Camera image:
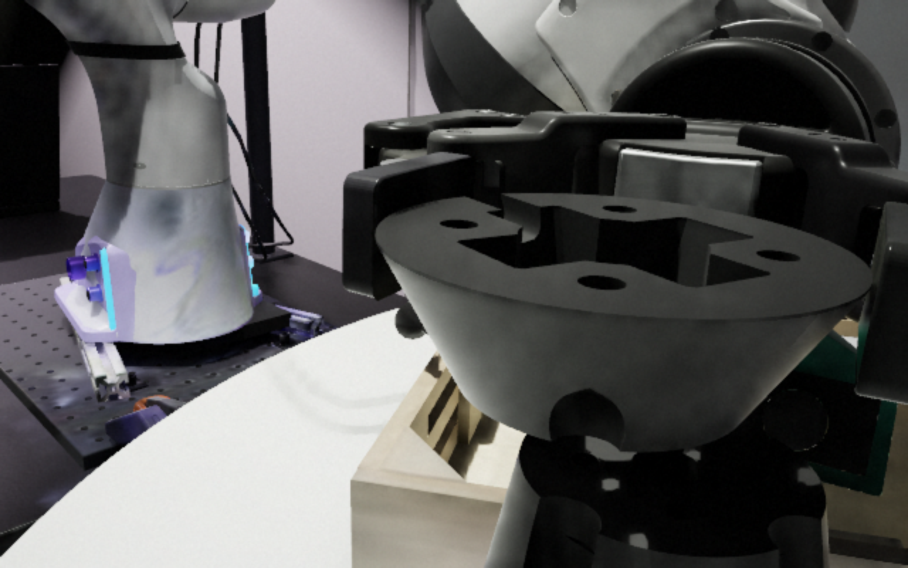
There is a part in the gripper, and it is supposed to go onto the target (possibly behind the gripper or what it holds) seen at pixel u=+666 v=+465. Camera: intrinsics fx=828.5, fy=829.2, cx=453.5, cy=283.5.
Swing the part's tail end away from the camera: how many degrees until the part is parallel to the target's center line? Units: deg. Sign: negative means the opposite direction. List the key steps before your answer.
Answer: Lower end at [597, 383]
20 mm back along its center line: [609, 267]
If it were straight, that would be at [607, 268]
The difference has a component of 0.7 px farther from the camera
At about 1.8 px/mm, that's 0.7 / 1.8 = 0.4 mm
Its tail end leans asin(0.4 / 20) = 1° that way, so its lower end points closer to the camera
Answer: -1
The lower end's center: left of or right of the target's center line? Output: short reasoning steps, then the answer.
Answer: Lower end at [597, 383], target at [666, 465]
Gap along the axis ≈ 10.1 mm
Pushed straight on, it lands at [592, 437]
Its miss has a component of 76.9 px left
Scale that way ≈ 6.22 px/mm
Offset = 76.9 / 6.22 = 12.4 mm
Answer: left
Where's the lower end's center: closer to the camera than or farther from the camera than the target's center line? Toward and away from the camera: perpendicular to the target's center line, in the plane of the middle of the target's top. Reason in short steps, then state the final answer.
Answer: Lower end at [597, 383], target at [666, 465]
Gap along the axis ≈ 10.1 mm
Pushed straight on, it lands at [592, 437]
Its miss has a component of 17.1 px farther from the camera
Scale that way ≈ 2.93 px/mm
Offset = 17.1 / 2.93 = 5.8 mm
Answer: farther
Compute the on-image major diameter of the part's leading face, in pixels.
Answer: 298 px
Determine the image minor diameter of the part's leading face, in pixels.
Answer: 116 px
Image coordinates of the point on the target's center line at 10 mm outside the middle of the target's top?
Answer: [673, 409]
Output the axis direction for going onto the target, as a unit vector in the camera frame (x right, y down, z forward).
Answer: [-0.03, 0.95, 0.31]
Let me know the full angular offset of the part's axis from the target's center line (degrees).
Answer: 1 degree
